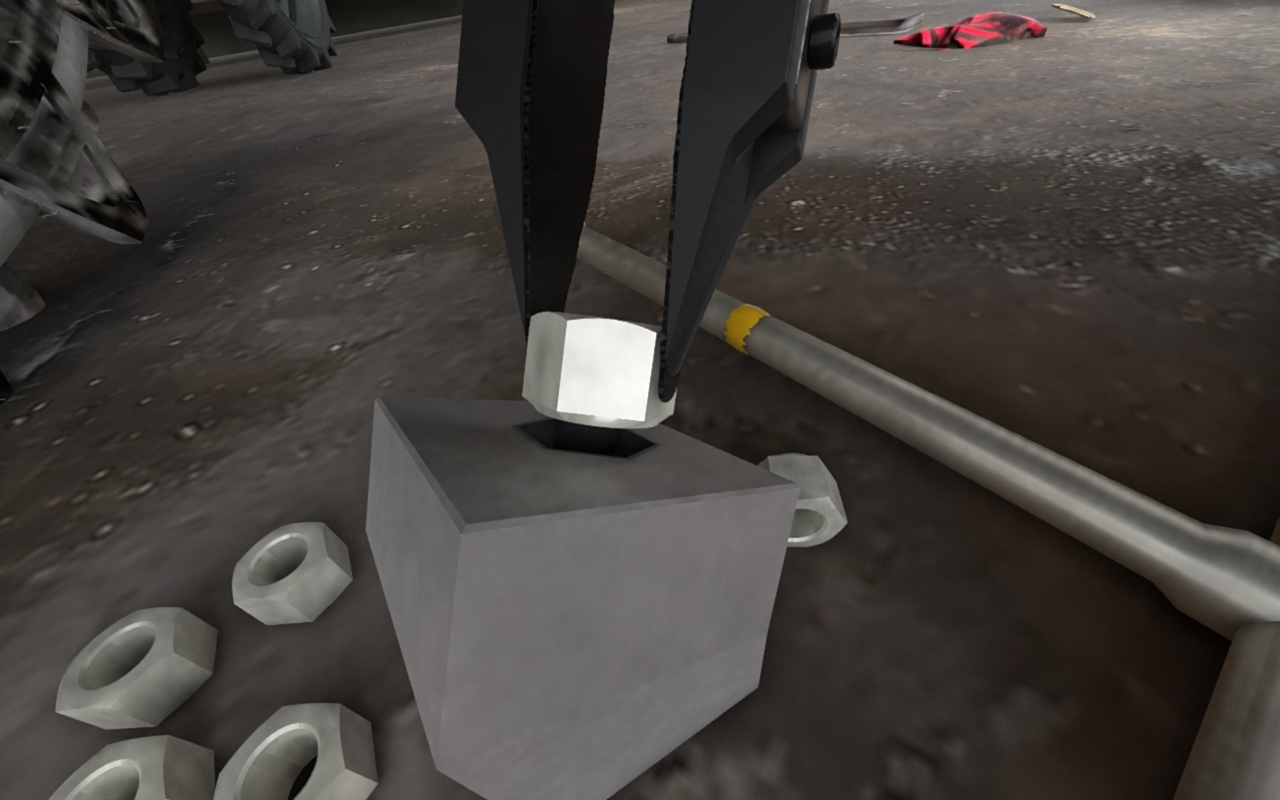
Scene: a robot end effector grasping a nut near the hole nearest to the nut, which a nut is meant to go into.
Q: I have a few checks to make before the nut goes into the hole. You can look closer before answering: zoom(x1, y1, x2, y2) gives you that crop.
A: zoom(460, 280, 780, 600)
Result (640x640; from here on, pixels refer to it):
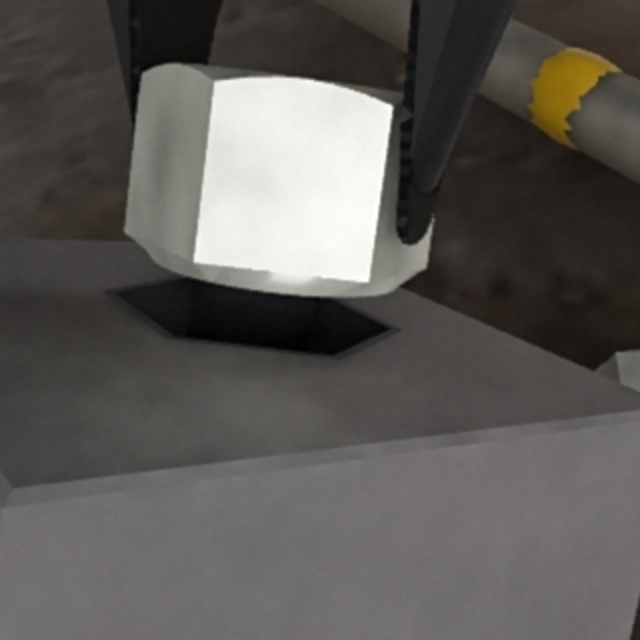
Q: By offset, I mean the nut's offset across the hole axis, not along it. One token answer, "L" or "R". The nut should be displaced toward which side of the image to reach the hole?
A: L
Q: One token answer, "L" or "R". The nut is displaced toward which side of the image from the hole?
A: R
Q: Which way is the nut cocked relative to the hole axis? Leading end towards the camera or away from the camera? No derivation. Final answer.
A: Towards
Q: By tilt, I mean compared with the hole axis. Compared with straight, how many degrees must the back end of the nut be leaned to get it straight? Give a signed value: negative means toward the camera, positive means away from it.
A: -2.7°
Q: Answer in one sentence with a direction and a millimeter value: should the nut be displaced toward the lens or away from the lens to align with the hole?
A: It should be displaced 8.3 mm away from the lens.
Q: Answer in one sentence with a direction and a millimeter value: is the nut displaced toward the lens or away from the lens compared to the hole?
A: It is displaced 8.3 mm toward the lens.
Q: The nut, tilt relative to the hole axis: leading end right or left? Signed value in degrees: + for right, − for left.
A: 1.3
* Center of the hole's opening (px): (255, 311)
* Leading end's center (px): (275, 269)
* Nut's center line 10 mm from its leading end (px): (292, 136)
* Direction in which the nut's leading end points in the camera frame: [-0.13, 0.98, 0.12]
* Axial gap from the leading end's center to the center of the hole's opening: 5.5 mm
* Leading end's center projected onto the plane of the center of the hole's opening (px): (265, 340)
